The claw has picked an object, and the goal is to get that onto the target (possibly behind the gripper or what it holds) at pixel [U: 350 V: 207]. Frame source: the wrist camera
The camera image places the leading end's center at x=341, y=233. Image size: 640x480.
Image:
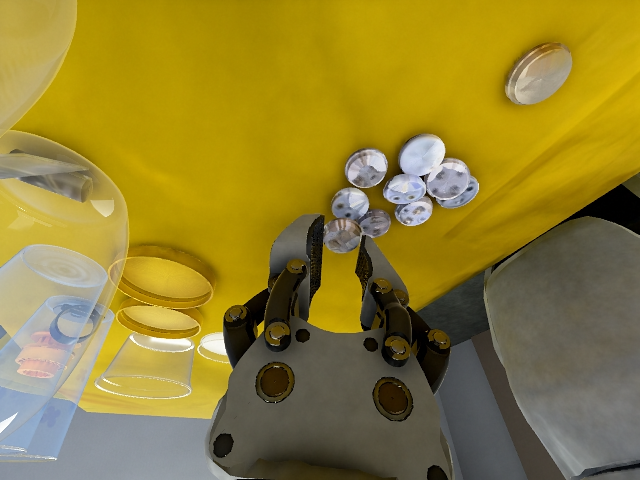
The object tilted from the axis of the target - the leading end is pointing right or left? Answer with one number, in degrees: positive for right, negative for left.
-1
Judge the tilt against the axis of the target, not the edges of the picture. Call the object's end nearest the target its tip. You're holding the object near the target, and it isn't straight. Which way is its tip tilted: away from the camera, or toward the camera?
away
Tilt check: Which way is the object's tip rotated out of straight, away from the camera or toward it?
The tip is rotated 9° away from the camera.
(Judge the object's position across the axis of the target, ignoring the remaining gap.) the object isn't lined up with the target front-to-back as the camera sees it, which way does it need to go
forward, toward the camera
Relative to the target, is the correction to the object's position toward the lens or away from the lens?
Toward the lens
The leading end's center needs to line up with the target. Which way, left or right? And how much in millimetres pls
right, 8 mm
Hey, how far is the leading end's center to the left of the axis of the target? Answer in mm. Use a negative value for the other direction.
8
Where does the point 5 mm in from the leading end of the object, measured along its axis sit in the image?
x=342, y=238
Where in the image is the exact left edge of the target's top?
x=330, y=209
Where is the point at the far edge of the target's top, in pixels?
x=351, y=220
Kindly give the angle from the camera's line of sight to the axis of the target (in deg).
41 degrees
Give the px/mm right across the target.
1.5
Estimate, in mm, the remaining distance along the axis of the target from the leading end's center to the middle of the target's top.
18 mm
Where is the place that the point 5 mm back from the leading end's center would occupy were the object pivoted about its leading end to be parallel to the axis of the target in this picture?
x=342, y=239
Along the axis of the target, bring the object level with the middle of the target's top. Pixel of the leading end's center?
x=339, y=214
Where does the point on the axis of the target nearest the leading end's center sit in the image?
x=352, y=225
